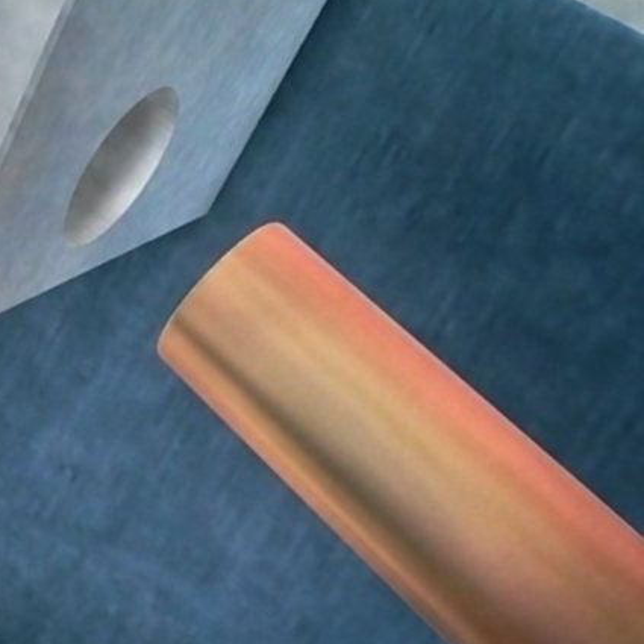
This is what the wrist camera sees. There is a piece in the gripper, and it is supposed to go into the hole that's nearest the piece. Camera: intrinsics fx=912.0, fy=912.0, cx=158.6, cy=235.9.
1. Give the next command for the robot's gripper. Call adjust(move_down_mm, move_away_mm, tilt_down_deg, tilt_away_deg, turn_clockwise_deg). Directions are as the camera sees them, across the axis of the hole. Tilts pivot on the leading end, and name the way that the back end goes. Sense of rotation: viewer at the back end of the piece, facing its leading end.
adjust(-6.2, -3.9, -8, 2, 0)
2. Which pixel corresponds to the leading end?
[217, 287]
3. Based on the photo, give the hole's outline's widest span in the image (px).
188 px
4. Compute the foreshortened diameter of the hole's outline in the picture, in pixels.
60 px
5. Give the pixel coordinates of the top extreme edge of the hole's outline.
[176, 91]
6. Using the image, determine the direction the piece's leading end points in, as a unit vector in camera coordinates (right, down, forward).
[-0.70, -0.66, 0.28]
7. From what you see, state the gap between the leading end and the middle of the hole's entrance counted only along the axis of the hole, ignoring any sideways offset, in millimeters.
19.3 mm
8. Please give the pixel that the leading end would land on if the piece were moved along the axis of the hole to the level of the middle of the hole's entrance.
[106, 210]
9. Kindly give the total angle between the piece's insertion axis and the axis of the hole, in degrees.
8 deg
